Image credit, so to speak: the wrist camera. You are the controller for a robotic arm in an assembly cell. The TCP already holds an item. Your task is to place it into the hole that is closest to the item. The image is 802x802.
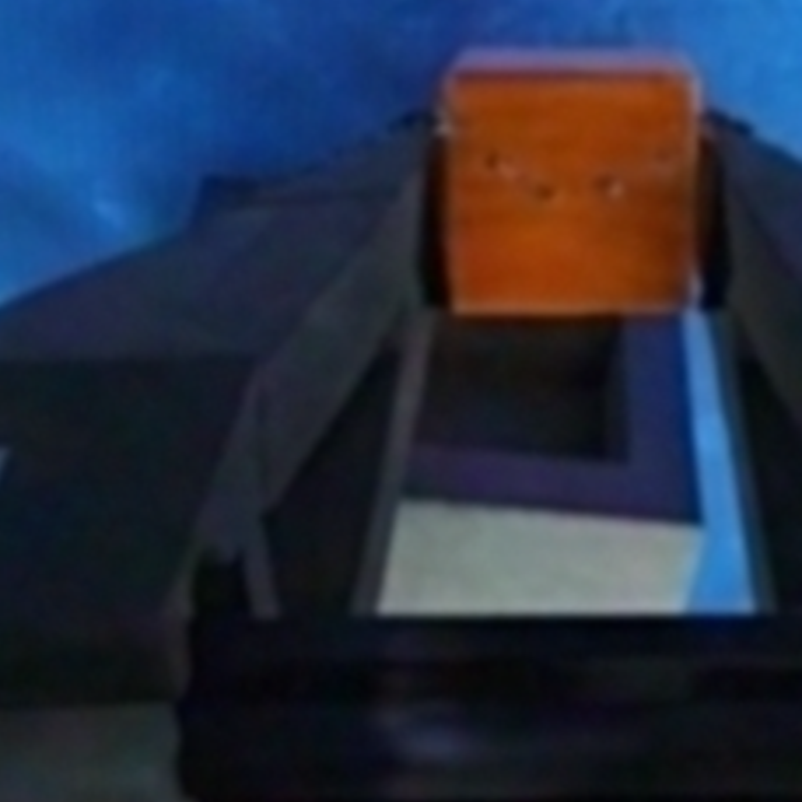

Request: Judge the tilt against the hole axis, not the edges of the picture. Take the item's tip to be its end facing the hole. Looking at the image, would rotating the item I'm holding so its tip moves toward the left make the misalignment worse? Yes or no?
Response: No
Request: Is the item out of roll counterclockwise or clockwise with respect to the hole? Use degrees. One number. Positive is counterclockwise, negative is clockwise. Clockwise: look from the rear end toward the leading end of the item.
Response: -3
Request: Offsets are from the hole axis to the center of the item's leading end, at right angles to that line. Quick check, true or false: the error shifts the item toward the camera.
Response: True
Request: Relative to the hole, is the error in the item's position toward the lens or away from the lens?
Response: Toward the lens
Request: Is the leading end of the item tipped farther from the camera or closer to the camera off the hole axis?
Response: closer
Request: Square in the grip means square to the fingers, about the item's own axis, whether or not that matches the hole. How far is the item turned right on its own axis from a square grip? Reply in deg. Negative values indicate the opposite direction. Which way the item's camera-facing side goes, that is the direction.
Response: 0
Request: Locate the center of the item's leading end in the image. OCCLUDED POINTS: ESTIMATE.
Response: x=571, y=283
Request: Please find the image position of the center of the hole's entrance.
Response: x=518, y=372
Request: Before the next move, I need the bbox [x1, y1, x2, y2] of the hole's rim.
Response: [397, 288, 631, 465]
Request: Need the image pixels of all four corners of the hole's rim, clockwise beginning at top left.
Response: x=416, y=288, x=623, y=312, x=631, y=465, x=397, y=442
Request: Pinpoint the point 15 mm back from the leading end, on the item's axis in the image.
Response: x=571, y=148
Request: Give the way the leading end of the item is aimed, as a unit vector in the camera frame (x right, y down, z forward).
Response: [-0.01, 0.99, 0.15]
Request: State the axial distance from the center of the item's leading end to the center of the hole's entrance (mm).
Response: 21.1
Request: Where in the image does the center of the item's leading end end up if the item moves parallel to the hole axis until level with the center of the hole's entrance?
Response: x=542, y=419
